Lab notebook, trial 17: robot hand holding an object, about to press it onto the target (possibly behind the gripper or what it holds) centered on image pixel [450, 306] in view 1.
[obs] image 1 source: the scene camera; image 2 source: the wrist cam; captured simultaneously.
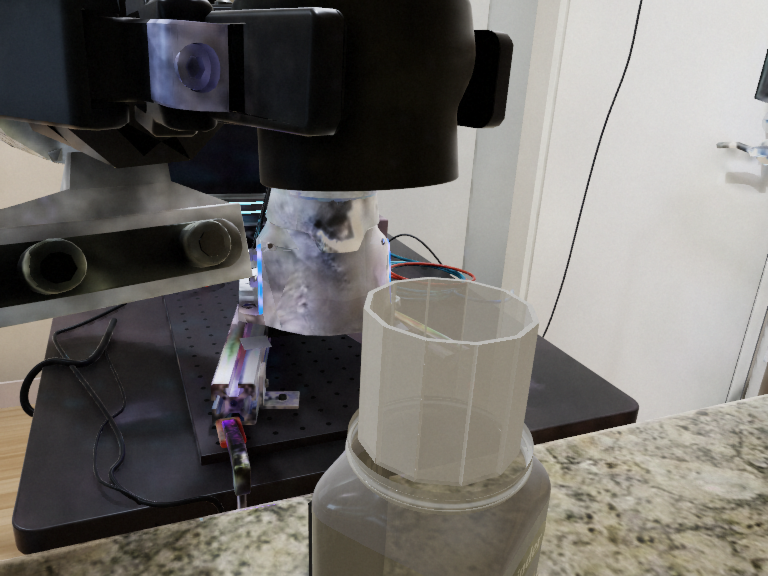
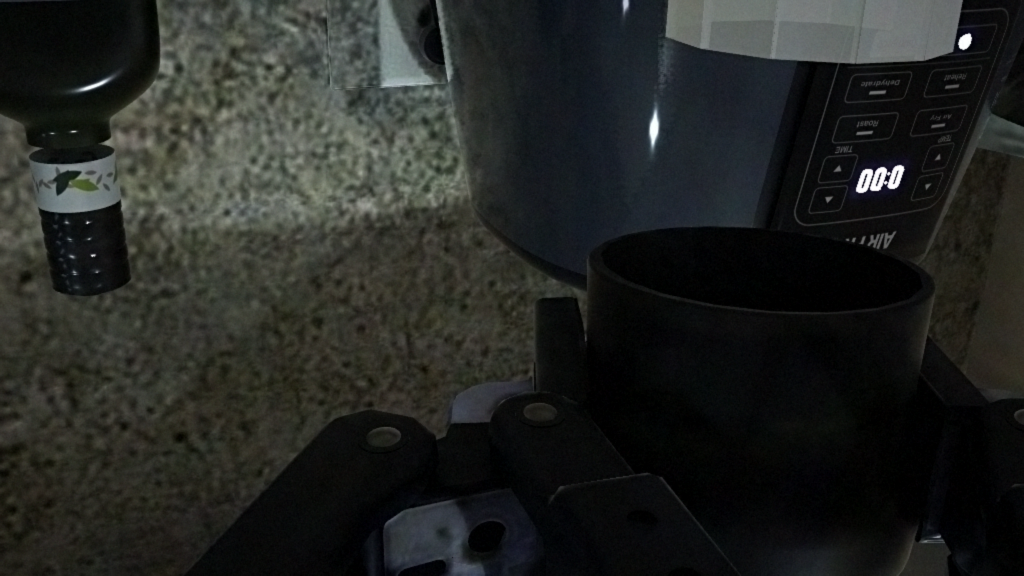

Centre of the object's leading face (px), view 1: [360, 179]
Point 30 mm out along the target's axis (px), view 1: [462, 181]
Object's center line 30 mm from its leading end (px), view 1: [356, 45]
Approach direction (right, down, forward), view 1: [-0.05, 0.94, 0.35]
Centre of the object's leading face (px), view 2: [756, 262]
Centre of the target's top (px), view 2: [802, 38]
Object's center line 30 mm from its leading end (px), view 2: [738, 458]
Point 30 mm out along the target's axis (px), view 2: [778, 227]
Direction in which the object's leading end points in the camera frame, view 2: [0.02, -0.96, -0.29]
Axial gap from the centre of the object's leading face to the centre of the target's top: 27 mm
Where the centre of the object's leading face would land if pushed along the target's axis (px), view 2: [781, 65]
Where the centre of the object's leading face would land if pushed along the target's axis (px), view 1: [355, 286]

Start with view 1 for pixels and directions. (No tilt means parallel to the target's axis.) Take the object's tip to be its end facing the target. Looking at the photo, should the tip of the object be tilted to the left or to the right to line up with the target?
To the left.

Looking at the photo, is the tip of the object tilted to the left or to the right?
To the right.

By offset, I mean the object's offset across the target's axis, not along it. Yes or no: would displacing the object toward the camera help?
Yes

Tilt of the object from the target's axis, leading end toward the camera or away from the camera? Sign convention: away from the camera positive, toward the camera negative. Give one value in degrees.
-4

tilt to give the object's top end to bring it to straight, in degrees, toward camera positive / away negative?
+4°

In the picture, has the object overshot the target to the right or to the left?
It has overshot to the left.

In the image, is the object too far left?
Yes

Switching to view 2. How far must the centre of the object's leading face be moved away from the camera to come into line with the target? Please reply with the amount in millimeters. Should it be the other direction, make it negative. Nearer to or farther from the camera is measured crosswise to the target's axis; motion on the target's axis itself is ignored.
25

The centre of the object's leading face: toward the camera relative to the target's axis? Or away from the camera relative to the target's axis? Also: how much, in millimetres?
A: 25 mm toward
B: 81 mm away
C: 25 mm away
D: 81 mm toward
A
